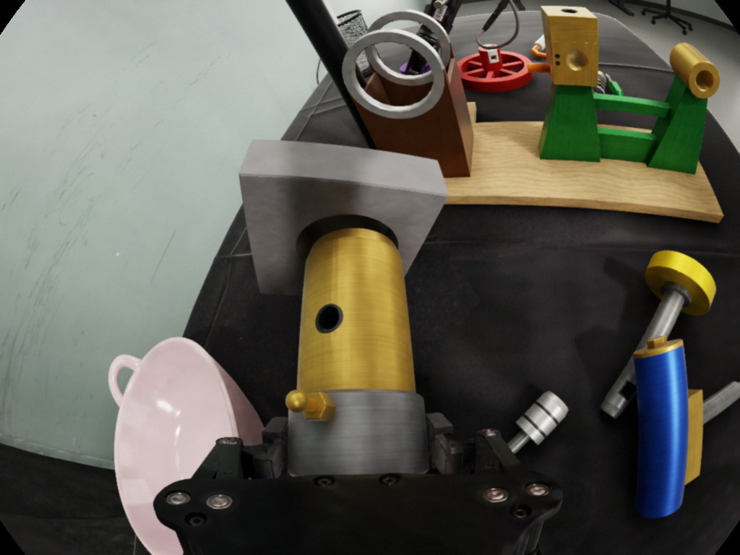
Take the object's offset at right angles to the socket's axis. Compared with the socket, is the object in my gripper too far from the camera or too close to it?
It's too far from the camera.

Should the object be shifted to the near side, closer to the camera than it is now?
Yes

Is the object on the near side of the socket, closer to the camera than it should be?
No

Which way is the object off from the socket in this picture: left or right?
right

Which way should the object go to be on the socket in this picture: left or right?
left

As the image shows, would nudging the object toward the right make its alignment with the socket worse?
Yes
